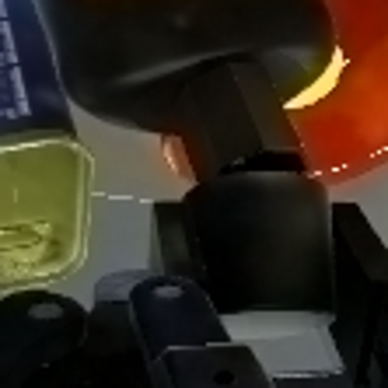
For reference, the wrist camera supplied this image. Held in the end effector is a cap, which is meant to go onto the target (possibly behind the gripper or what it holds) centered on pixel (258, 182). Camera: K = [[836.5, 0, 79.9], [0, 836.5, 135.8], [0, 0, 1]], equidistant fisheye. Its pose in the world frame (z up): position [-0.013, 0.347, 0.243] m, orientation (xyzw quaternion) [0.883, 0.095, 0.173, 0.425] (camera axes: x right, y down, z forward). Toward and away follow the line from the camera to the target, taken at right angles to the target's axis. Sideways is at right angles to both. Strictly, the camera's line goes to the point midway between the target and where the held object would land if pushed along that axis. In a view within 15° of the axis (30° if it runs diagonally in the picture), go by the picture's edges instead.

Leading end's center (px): (255, 197)
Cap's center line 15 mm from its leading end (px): (258, 269)
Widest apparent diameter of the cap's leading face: 147 px
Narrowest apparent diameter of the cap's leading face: 51 px
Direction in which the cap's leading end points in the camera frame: [0.03, -0.91, 0.41]
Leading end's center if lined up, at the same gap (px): (268, 206)
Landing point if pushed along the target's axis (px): (245, 173)

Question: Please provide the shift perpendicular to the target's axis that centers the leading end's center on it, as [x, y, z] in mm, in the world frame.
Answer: [5.0, -3.2, 0.0]

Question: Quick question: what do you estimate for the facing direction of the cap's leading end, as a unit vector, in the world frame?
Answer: [0.16, 0.28, -0.95]

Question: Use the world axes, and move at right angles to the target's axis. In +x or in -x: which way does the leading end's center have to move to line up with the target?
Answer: +x

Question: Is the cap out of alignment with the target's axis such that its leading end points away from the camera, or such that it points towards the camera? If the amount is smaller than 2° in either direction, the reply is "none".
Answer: Towards

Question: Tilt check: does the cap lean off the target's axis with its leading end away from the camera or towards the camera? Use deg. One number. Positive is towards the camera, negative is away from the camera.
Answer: +7

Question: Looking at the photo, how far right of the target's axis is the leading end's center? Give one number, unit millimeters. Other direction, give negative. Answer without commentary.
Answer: -1.8

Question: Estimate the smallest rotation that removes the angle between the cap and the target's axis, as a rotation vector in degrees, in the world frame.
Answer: [-16, 10, 0]

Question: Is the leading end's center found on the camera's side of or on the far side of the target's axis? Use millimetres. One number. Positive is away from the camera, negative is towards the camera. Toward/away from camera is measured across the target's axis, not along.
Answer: -5.7
